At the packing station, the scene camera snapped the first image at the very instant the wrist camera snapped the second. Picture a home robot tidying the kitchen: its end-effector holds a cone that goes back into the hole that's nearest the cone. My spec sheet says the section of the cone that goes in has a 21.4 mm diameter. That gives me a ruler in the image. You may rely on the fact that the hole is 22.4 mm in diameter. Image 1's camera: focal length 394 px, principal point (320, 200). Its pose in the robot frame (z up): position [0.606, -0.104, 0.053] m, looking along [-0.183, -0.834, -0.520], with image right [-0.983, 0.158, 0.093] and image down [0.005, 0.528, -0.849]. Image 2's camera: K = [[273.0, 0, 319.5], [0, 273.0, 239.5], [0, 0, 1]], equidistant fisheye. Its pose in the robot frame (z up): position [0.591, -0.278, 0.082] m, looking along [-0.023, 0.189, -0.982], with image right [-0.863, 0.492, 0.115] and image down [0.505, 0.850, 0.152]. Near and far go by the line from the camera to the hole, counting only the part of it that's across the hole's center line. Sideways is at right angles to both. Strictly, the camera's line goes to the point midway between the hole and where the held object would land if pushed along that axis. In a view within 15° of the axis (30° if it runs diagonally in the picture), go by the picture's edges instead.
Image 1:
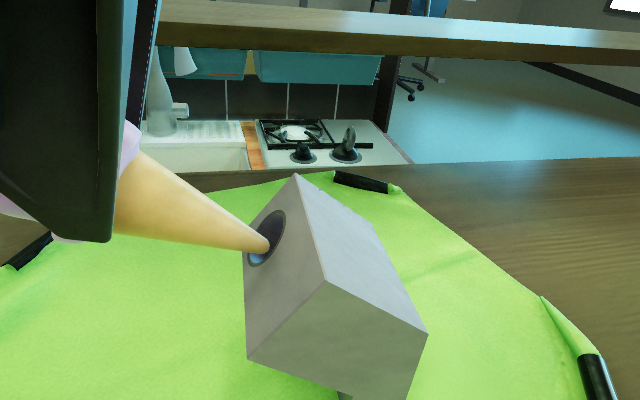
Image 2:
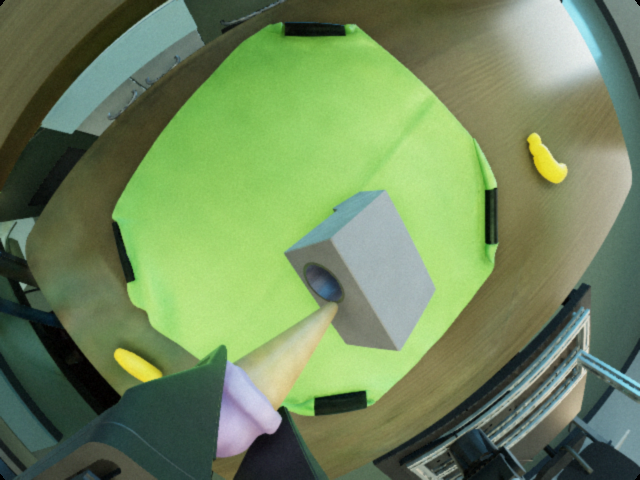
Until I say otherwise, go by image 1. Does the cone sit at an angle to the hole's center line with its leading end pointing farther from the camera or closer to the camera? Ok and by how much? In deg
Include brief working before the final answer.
If it were straight, the cone would be seen about 64° from end-on
It's seen about 65° from end-on
Its tail end leans 65 - 64 = 1° farther from the camera, so its leading end points closer to the camera
Answer: Closer, 1 deg

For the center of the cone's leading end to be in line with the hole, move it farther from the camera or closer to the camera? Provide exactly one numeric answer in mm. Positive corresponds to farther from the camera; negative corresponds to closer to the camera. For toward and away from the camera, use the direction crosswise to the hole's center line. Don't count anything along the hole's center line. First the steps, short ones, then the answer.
Image 1: leading end at (268, 248), hole at (265, 237)
Image 2: leading end at (335, 303), hole at (323, 283)
Let g be the gap along the axis, d the offset away from image 1's camera, and s the offset downward in image 1
s ≈ 3.2 mm
In image 1 it looks -2.8 mm out along the axis: 0.91 g + 0.42 d = -2.8
In image 2 it looks 11.4 mm across the axis (right is positive): -0.99 d + 0.14 s = 11.4
Solving: g = 2.0 mm, d = -11.1 mm
Answer: 11.1

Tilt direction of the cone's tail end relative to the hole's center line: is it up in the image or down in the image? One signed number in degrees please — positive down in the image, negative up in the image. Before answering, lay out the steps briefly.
Leading end at (268, 248)
50 mm back along its center line: (135, 195)
If it were straight, that would be at (143, 182)
The difference has a component of 15.2 px down in the image
At about 3.19 px/mm, that's 15.2 / 3.19 = 4.8 mm
Its tail end leans asin(4.8 / 50) = 6° that way, so its leading end points up in the image
Answer: 6
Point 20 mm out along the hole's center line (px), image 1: (224, 215)
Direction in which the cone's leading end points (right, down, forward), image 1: [0.79, 0.39, 0.48]
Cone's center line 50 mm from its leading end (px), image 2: (262, 377)
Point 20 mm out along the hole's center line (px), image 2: (296, 310)
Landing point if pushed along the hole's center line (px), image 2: (338, 300)
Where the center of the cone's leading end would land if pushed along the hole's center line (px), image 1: (272, 250)

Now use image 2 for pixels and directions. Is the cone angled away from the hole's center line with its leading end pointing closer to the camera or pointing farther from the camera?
Closer

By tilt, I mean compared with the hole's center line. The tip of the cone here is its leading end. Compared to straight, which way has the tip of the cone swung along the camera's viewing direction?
Toward the camera
